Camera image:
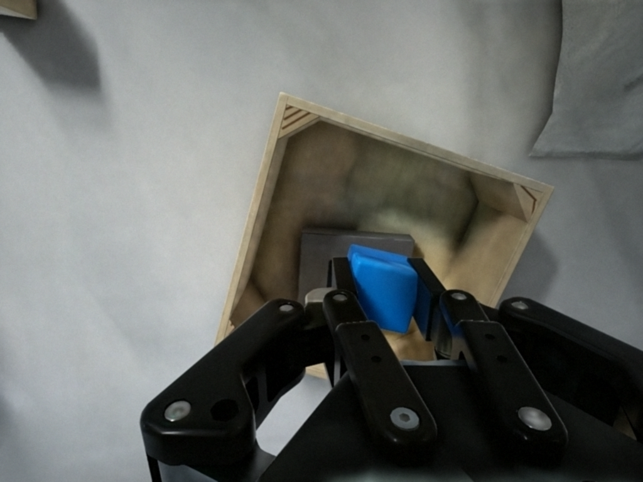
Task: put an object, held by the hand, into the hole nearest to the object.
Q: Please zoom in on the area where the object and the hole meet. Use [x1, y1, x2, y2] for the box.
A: [290, 110, 480, 300]
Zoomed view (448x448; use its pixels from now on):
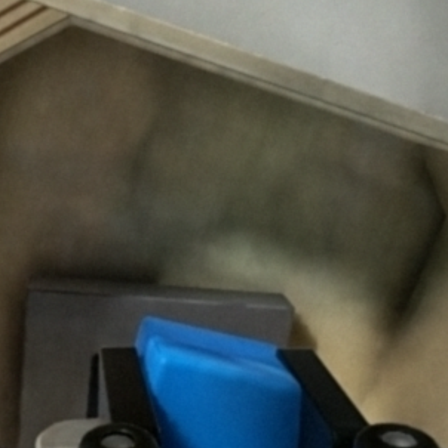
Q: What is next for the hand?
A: Tilt the object's tail end 2° to the left and 2° away from the viewer, pivoting on its leading end. Roll it 9° anticlockwise, as seen from its tail end. Shift the object 1.19 cm to the left and 1.90 cm away from the viewer. Then guide it straight in.
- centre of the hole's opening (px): (144, 407)
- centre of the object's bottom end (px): (193, 391)
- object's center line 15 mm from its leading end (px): (205, 417)
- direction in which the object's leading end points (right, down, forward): [-0.03, -0.24, 0.97]
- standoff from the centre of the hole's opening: 4.14 cm
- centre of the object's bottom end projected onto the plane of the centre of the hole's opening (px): (172, 330)
